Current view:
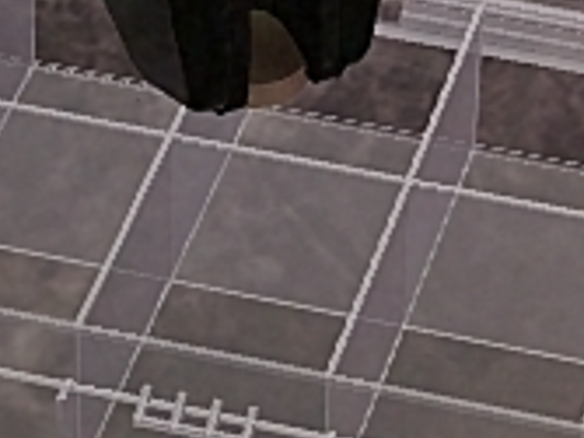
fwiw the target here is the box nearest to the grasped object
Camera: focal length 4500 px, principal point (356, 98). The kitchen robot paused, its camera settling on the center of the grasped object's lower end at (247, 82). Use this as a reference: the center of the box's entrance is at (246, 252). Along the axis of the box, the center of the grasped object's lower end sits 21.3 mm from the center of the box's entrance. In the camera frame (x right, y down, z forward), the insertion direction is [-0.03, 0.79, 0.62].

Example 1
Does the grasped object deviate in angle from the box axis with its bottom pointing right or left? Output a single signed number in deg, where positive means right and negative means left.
0
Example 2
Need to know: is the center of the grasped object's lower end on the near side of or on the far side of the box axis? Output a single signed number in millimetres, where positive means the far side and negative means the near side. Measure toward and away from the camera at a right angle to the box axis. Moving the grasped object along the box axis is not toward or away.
-0.2
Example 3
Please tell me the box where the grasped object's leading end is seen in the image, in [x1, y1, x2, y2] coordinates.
[185, 45, 309, 120]
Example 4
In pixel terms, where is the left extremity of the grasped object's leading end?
(184, 82)
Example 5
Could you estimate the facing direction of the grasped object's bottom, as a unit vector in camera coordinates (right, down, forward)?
[-0.02, 0.79, 0.61]
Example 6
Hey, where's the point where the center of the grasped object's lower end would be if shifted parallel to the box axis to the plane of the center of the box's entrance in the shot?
(244, 254)
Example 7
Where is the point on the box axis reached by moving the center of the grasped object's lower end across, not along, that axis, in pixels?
(249, 81)
